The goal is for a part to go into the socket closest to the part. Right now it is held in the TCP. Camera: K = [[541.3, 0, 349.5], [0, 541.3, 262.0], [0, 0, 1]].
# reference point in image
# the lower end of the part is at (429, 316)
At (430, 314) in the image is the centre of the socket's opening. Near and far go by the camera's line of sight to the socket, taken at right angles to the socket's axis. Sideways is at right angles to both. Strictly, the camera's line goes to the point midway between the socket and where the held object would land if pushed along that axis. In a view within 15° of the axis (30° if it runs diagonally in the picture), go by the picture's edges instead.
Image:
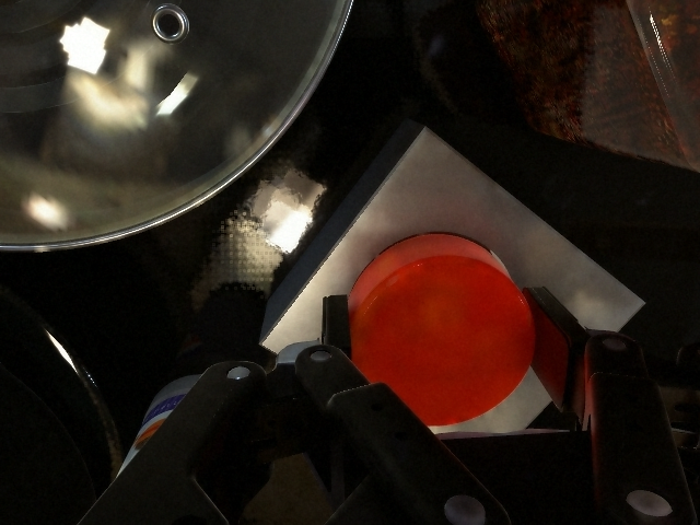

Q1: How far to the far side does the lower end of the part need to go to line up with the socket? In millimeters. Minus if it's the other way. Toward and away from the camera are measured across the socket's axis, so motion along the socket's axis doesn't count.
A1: 0.6

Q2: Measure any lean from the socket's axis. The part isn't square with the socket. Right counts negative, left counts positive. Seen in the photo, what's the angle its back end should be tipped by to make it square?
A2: -2°

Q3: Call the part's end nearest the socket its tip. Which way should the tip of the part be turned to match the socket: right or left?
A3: Left
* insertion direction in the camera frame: [-0.06, -0.32, 0.95]
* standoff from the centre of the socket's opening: 1.8 mm
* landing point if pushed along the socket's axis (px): (428, 313)
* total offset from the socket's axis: 0.8 mm
